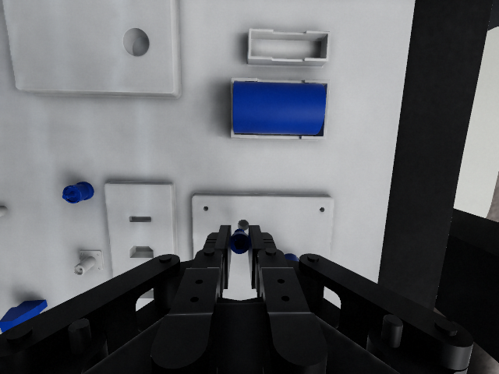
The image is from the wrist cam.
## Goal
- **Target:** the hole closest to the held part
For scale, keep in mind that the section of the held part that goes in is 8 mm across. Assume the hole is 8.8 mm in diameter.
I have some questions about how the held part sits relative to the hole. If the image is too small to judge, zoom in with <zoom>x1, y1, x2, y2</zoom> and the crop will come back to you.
<zoom>200, 180, 300, 280</zoom>
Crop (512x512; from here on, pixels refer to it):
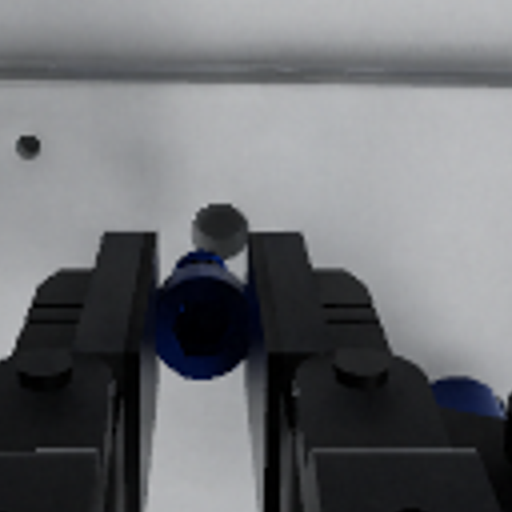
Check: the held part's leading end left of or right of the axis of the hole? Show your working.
Leading end at [200, 277], hole at [219, 232]
Gap along the axis ≈ 13.5 mm
Pushed straight in, it lands at [201, 243]
Its miss has a component of 18.1 px left
Scale that way ≈ 6.55 px/mm
Offset = 18.1 / 6.55 = 2.8 mm
So: left
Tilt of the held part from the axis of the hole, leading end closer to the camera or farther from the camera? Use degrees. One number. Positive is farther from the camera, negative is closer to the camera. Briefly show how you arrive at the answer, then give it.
If it were straight, the held part would be seen about 22° from end-on
It's seen about 12° from end-on
Its rear end leans 22 - 12 = 10° closer to the camera, so its leading end points farther from the camera
So: 10
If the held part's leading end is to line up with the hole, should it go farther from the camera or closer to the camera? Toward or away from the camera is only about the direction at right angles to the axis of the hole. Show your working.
Leading end at [200, 277], hole at [219, 232]
Gap along the axis ≈ 13.5 mm
Pushed straight in, it lands at [201, 243]
Its miss has a component of 11.3 px farther from the camera
Scale that way ≈ 6.22 px/mm
Offset = 11.3 / 6.22 = 1.8 mm
So: closer
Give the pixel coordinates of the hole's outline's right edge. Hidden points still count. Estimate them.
[248, 233]
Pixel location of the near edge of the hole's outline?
[220, 204]
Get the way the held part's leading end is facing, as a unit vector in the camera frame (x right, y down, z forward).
[-0.05, -0.02, 1.00]
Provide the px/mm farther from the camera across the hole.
6.2
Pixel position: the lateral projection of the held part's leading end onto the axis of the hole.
[219, 265]
